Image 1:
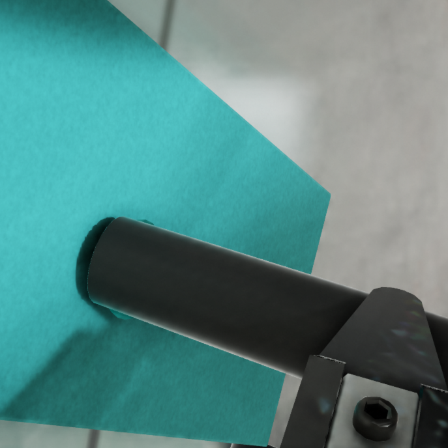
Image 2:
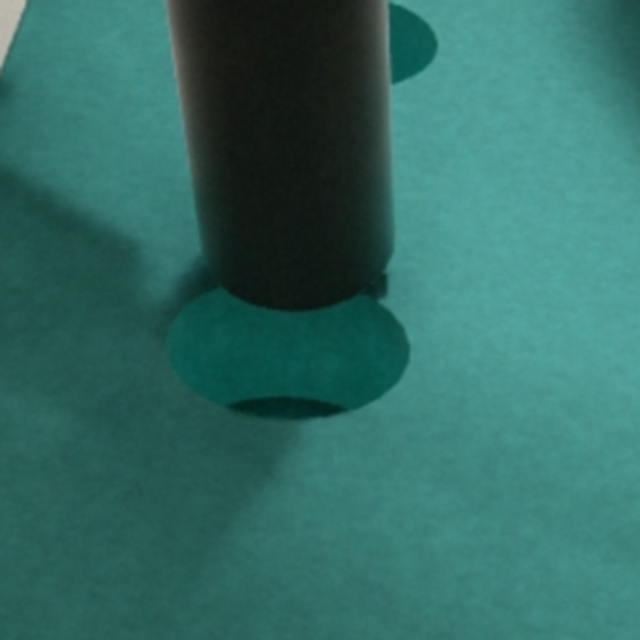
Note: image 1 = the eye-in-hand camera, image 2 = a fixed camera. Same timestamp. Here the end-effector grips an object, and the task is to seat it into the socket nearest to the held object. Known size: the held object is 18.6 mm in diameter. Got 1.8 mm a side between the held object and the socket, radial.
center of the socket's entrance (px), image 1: (135, 269)
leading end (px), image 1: (110, 259)
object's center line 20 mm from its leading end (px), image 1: (199, 290)
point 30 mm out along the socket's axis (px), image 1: (256, 299)
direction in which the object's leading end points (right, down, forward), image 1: [-0.88, -0.26, 0.40]
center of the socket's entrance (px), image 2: (288, 345)
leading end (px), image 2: (298, 239)
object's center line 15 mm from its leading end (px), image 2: (287, 123)
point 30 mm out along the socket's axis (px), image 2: (296, 49)
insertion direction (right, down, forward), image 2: [-0.06, 0.74, 0.67]
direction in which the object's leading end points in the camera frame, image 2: [0.01, 0.55, 0.83]
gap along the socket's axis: 2.7 mm
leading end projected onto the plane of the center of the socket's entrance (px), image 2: (297, 263)
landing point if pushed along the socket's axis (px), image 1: (99, 257)
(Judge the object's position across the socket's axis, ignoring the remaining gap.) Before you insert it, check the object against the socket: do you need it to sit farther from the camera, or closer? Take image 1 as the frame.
Farther
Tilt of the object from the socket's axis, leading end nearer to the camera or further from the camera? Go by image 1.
nearer
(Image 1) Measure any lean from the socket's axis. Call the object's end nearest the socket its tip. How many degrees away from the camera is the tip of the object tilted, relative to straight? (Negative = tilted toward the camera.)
-14°
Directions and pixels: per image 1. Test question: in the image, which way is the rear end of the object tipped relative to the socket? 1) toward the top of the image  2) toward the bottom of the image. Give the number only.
2
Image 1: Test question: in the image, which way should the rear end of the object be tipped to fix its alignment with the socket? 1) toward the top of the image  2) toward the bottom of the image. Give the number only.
1
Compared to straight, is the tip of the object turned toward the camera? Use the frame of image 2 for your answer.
No
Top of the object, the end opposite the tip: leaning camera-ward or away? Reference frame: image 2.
Camera-ward
